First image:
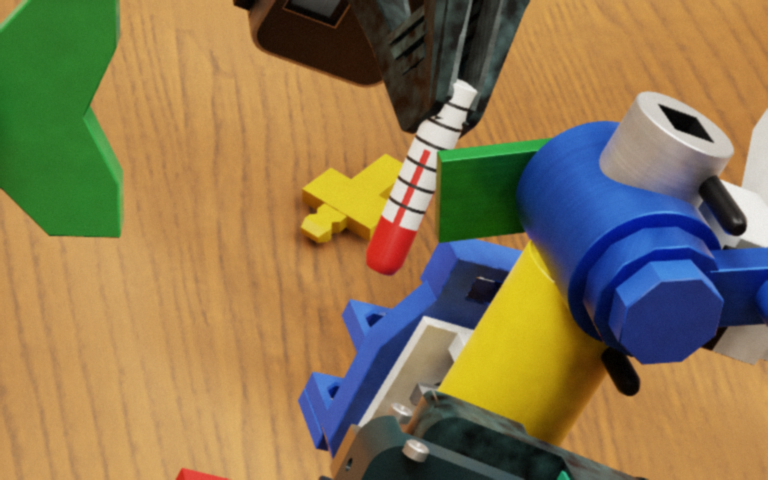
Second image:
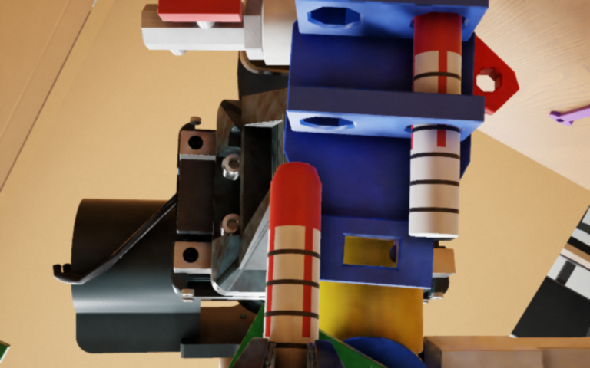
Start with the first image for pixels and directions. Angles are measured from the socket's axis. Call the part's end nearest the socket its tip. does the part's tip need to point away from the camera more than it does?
yes

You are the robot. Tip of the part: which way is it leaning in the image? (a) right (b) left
a

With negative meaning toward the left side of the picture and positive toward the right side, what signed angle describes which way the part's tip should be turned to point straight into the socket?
-4.9°

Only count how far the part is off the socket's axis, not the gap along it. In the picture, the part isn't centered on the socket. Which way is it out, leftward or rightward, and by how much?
Leftward, 7.6 mm

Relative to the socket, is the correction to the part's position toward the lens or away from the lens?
Toward the lens

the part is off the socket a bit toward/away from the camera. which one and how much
away, 3.0 mm

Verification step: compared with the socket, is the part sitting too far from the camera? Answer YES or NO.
YES
